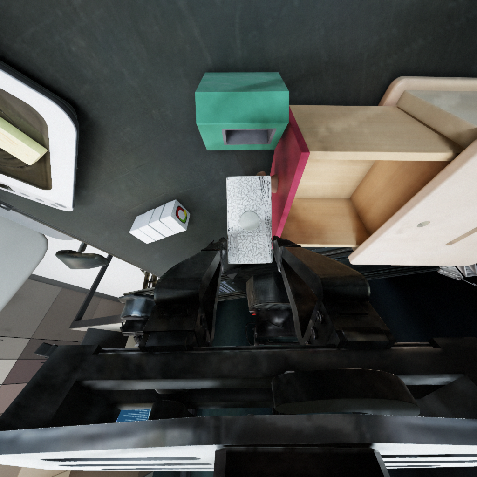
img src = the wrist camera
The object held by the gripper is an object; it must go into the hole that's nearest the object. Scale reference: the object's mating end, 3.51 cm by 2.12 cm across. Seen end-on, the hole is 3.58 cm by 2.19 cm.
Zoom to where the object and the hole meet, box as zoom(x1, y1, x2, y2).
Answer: zoom(150, 120, 330, 300)
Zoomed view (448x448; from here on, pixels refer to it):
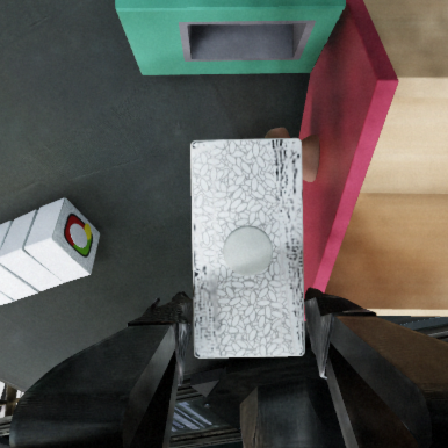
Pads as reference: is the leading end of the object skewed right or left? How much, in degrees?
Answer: 0 deg
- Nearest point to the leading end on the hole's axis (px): [245, 145]
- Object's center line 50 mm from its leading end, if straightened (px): [246, 294]
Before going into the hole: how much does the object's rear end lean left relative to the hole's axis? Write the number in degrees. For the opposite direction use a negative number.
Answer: 0
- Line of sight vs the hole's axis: 64 deg
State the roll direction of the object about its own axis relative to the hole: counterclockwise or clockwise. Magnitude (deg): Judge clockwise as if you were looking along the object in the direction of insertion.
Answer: Counterclockwise, 1 deg
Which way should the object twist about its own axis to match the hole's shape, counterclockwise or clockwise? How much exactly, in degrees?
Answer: Clockwise, 1 deg
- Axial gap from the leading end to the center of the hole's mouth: 32.3 mm
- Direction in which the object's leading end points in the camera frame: [-0.02, -1.00, -0.10]
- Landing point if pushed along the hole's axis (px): [243, 46]
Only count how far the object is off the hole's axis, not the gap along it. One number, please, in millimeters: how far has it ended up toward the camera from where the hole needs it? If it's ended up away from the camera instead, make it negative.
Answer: -2.4 mm
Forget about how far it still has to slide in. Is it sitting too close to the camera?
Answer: No
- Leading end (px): [244, 147]
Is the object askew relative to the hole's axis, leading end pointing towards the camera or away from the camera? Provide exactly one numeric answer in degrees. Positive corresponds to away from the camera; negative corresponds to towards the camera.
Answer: 0
